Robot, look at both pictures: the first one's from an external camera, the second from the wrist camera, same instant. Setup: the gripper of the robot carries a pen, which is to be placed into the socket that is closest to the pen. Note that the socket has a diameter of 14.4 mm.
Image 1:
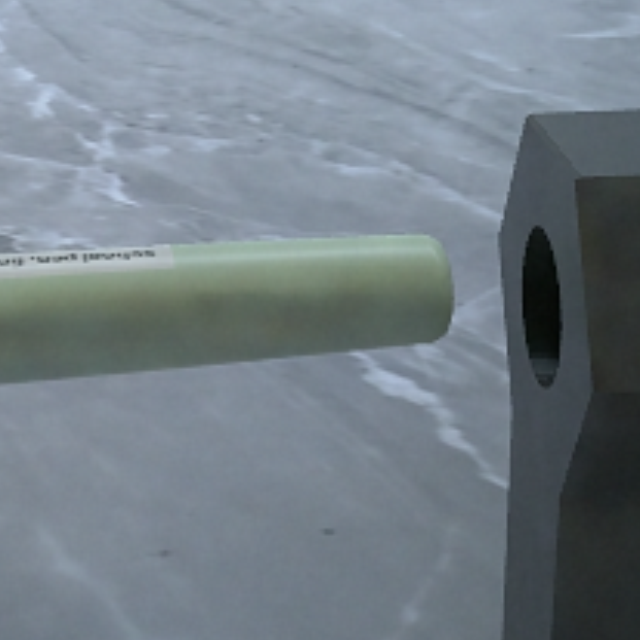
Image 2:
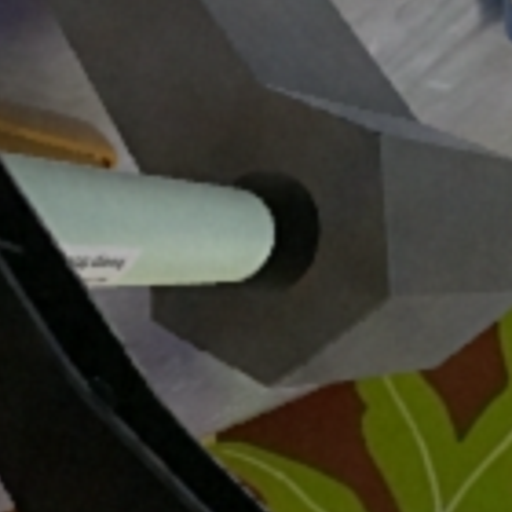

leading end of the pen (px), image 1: (446, 287)
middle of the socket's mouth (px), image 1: (540, 307)
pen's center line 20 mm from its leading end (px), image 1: (221, 303)
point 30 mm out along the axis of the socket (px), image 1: (200, 319)
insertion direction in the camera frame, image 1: [1.00, -0.04, -0.03]
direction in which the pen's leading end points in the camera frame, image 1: [1.00, -0.07, 0.01]
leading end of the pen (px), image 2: (241, 235)
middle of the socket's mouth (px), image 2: (262, 233)
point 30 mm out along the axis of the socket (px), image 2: (104, 219)
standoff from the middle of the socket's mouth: 8.1 mm
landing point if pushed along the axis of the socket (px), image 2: (278, 238)
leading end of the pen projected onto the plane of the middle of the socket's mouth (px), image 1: (538, 283)

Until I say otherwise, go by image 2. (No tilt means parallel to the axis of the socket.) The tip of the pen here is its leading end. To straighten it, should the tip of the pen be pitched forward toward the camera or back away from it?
The tip should be pitched back away from the camera.

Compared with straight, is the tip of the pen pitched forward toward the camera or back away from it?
The tip is pitched forward toward the camera.

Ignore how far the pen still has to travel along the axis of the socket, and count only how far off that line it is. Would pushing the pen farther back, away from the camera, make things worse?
No

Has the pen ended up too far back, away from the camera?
No

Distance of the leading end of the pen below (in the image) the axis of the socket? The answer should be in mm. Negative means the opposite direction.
0.4

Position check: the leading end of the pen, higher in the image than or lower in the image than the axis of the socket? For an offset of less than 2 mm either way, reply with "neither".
neither
